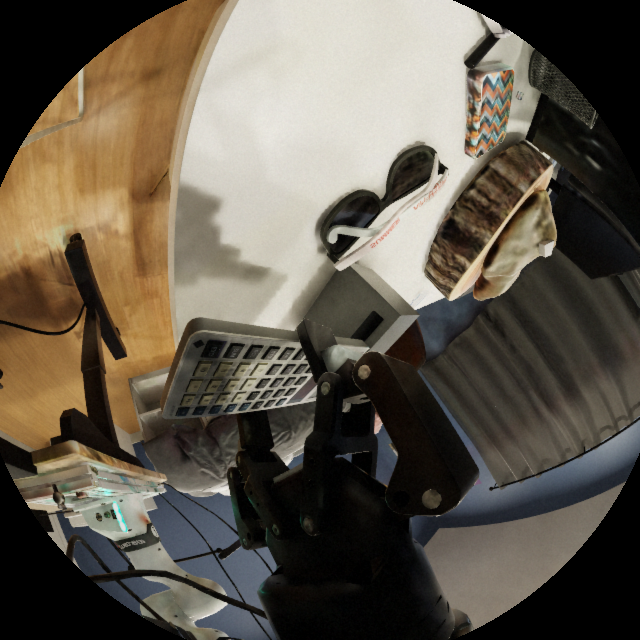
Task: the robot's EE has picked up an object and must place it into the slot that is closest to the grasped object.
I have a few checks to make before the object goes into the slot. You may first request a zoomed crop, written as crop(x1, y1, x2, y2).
crop(140, 240, 440, 540)
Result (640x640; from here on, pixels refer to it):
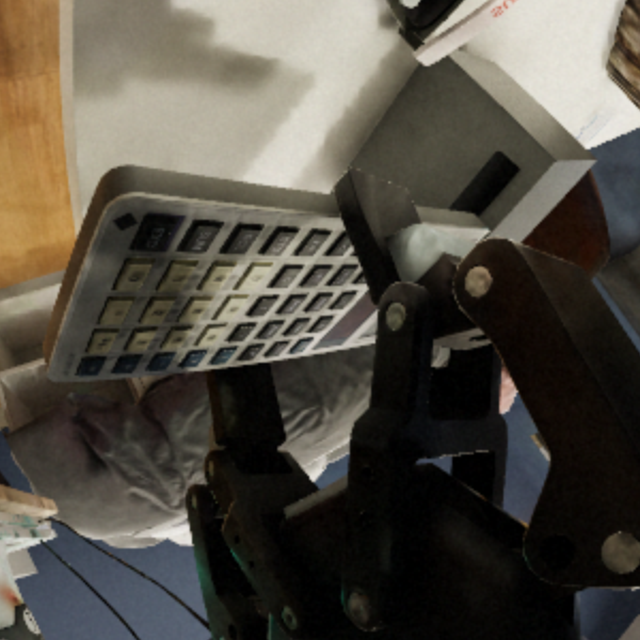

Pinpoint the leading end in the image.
(422, 282)

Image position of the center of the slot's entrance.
(457, 219)

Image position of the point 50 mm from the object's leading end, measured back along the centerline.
(332, 288)

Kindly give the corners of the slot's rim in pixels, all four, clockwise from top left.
(499, 147), (520, 169), (419, 282), (402, 261)

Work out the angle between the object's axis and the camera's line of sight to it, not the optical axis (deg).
34 deg

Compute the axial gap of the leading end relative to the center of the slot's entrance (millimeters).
29.8 mm

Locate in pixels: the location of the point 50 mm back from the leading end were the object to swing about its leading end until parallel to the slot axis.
(331, 312)

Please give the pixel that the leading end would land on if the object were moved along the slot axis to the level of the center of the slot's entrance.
(461, 268)

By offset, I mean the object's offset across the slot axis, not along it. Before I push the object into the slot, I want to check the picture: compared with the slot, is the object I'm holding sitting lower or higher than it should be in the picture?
lower

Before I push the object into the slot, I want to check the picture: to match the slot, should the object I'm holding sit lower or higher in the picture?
higher

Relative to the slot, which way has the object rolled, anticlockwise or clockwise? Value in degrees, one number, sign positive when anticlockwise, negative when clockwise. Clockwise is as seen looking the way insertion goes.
1

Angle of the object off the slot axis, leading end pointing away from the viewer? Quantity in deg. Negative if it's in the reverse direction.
3

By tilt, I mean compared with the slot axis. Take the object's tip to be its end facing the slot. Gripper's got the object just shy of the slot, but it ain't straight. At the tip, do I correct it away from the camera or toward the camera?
Toward

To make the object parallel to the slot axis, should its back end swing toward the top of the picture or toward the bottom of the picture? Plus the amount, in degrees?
down, 8 deg

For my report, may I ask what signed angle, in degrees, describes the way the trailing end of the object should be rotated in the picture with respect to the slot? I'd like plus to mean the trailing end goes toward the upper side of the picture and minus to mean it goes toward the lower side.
-8°
